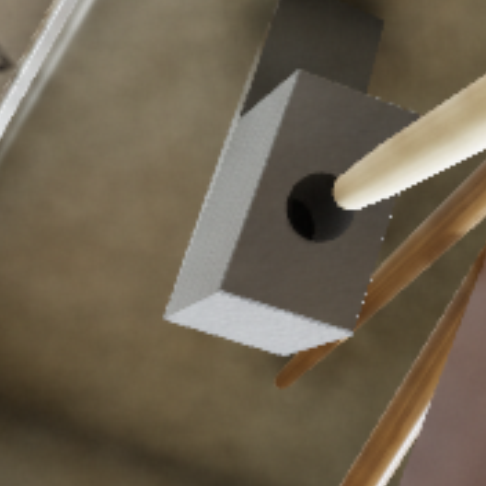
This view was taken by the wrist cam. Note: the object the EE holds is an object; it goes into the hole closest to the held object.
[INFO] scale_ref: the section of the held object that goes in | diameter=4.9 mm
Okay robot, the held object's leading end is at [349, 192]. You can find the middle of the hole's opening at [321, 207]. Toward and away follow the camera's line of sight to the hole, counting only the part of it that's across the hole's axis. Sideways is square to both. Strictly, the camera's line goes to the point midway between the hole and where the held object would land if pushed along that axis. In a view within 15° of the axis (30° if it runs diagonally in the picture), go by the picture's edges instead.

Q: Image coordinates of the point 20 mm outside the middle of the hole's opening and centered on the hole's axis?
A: [372, 178]
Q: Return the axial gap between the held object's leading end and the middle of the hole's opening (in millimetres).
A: 20.7
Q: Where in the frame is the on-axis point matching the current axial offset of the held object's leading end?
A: [374, 177]
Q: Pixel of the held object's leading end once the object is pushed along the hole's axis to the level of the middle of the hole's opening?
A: [297, 221]
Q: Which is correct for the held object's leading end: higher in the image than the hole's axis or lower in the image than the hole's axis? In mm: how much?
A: 0.1 mm lower
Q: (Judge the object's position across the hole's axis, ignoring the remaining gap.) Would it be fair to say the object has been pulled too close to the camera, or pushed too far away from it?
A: pulled
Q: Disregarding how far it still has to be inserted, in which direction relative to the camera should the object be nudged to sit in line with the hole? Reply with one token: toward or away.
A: away
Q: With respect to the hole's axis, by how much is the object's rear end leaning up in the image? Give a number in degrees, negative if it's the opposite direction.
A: 1
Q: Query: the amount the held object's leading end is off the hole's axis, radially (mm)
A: 3.2
